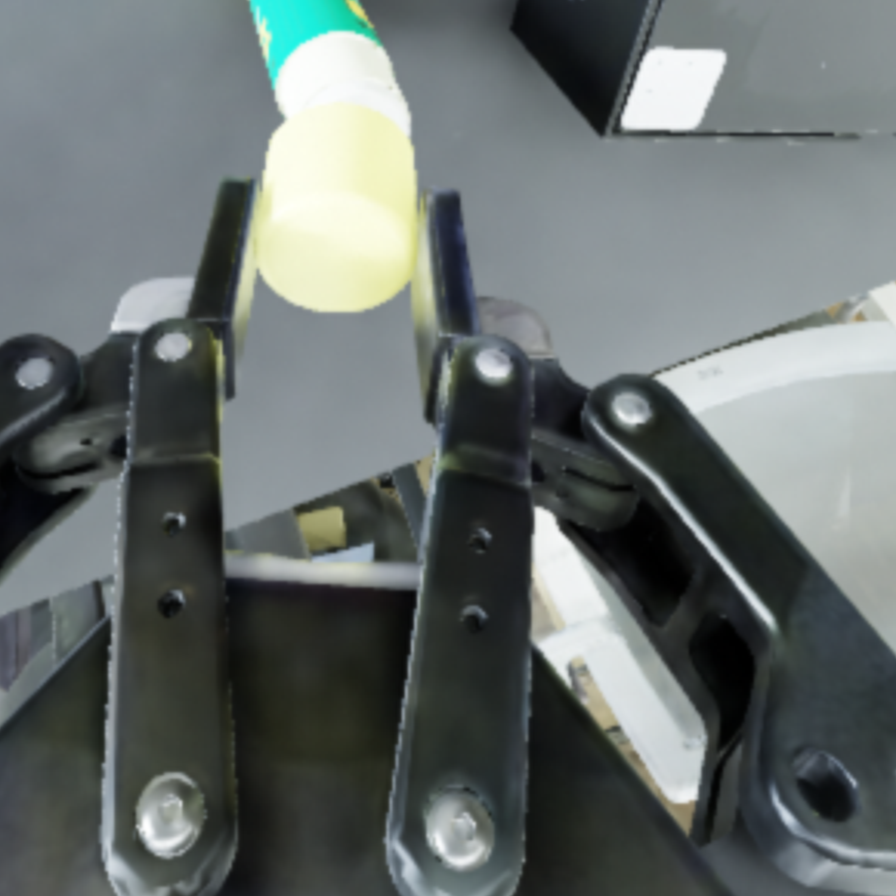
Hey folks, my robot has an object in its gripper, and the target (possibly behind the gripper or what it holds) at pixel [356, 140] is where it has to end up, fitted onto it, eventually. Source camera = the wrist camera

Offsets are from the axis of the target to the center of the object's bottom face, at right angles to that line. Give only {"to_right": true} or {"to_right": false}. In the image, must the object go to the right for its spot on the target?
{"to_right": true}
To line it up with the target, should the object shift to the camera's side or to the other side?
the other side
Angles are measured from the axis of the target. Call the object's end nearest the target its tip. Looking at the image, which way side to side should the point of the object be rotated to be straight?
Left
